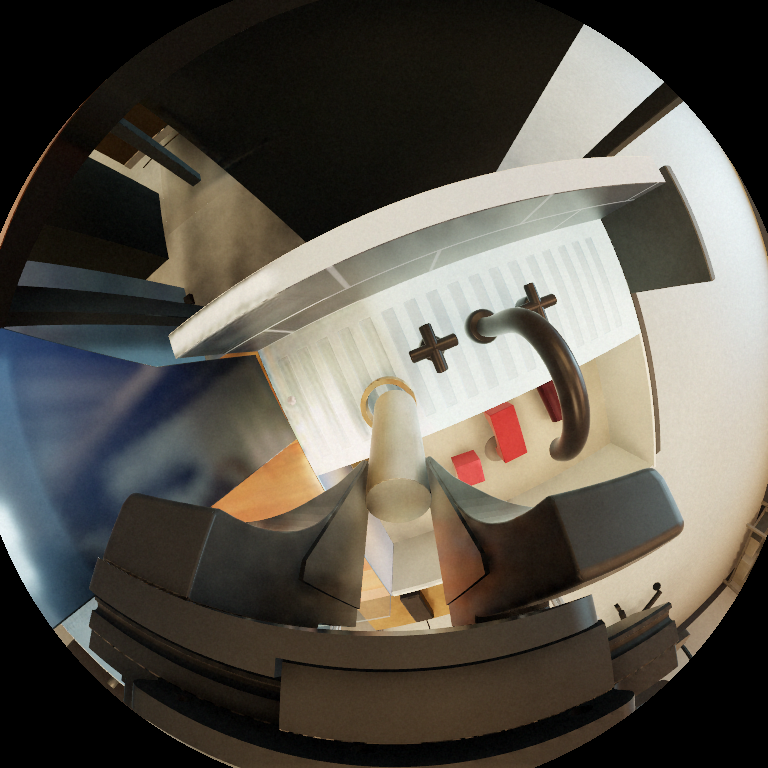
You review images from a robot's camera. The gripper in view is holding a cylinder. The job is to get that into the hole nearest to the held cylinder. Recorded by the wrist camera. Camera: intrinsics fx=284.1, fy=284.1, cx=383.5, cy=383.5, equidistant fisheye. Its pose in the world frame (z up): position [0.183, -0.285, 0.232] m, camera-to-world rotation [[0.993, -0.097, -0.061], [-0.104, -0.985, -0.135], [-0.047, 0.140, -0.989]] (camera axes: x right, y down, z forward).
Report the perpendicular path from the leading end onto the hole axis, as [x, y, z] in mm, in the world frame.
[-4.9, 0.9, 0.0]
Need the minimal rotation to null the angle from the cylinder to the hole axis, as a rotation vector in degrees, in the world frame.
[-15, 0, 0]
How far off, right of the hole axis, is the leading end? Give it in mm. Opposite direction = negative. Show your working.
Leading end at (395, 408), hole at (388, 406)
Gap along the axis ≈ 4.4 mm
Pushed straight in, it lands at (395, 407)
Its miss has a component of 6.9 px right
Scale that way ≈ 1.4 px/mm
Offset = 6.9 / 1.4 = 4.9 mm
Answer: 4.9
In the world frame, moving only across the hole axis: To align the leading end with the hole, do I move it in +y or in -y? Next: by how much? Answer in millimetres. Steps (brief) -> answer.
Move right ≈ -4.9 mm, along [0.99, -0.10, 0.00]
Move down in the image ≈ -0.4 mm, along [-0.10, -0.99, 0.00]
y: -4.9 × -0.1 + -0.4 × -0.99 = 0.9 mm
Answer: 0.9 mm +y
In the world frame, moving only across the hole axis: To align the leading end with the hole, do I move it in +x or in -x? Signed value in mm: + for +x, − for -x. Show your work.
Move right ≈ -4.9 mm, along [0.99, -0.10, 0.00]
Move down in the image ≈ -0.4 mm, along [-0.10, -0.99, 0.00]
x: -4.9 × 0.99 + -0.4 × -0.1 = -4.8 mm
Answer: -4.8
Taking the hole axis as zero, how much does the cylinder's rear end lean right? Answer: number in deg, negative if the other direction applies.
2
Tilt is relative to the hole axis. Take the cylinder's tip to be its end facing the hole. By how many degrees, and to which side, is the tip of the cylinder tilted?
2° to the left
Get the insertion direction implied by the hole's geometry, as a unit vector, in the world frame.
[0.00, 0.00, -1.00]
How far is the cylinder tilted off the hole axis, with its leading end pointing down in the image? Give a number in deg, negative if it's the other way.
-15
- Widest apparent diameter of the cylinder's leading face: 42 px
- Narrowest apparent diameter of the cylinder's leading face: 37 px
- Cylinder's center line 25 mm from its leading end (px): (396, 427)
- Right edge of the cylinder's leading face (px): (416, 408)
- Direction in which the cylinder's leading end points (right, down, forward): [0.02, -0.39, 0.92]
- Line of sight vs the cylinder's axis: 28°
